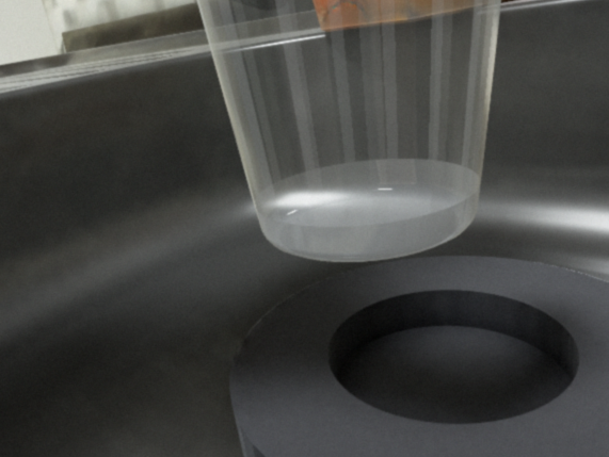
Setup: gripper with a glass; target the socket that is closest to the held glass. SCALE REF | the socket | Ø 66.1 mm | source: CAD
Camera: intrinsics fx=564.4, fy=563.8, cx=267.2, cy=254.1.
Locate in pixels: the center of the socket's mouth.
[445, 344]
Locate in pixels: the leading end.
[366, 224]
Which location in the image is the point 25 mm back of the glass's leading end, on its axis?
[359, 143]
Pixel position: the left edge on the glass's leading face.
[269, 231]
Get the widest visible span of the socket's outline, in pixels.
251
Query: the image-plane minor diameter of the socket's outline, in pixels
133
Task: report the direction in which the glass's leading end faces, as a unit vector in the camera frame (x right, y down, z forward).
[0.15, 0.92, 0.37]
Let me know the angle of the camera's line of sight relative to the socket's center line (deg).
57
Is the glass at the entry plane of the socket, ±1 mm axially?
no
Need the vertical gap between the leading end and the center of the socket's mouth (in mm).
29.9
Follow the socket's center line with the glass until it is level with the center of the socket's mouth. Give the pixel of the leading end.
[375, 310]
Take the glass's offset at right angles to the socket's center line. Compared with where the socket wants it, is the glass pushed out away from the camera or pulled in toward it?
Pushed out
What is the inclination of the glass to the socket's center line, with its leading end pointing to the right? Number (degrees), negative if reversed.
-1
